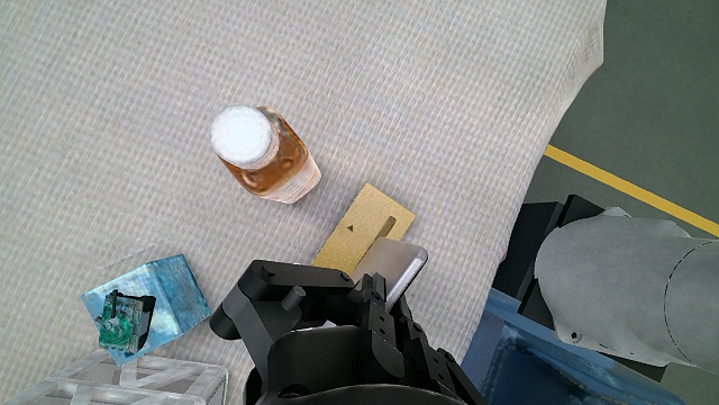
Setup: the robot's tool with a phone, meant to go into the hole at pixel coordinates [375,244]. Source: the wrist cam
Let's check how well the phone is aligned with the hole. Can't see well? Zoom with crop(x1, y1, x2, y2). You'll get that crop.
crop(290, 190, 470, 370)
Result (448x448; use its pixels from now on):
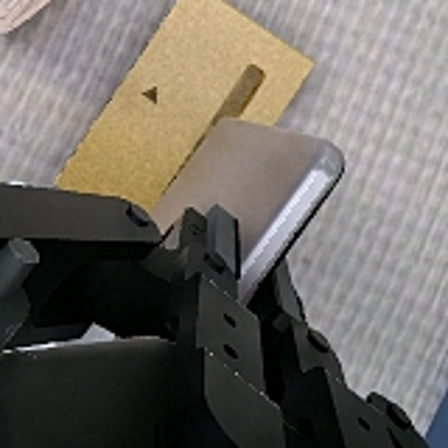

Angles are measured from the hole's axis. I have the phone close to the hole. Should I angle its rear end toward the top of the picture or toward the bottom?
Bottom

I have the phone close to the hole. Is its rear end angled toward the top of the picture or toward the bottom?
Top

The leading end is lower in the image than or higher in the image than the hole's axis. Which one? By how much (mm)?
lower, 19.9 mm

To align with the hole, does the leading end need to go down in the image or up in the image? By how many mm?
up, 19.9 mm

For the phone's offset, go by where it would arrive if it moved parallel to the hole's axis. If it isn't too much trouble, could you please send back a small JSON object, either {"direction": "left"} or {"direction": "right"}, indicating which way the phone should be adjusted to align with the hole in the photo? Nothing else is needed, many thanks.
{"direction": "right"}

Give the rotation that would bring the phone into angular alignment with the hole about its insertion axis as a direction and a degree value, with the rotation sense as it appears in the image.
anticlockwise 4 deg

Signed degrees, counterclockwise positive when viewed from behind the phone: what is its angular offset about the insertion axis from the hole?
-4

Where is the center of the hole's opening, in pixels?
[213, 136]

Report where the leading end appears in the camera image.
[177, 188]

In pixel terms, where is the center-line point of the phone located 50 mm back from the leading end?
[189, 206]

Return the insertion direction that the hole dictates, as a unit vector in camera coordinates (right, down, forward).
[-0.06, 0.04, 1.00]

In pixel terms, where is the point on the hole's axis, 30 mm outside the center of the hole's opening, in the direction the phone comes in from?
[221, 143]

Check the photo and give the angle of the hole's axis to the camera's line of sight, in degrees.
9°

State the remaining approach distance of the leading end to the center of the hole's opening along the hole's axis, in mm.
Can't tell exactly from nearly end-on: probably 2 to 38 mm. A look from the side would settle it.

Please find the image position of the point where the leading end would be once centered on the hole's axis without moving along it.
[220, 142]

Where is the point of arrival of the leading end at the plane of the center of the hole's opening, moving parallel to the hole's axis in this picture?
[173, 178]
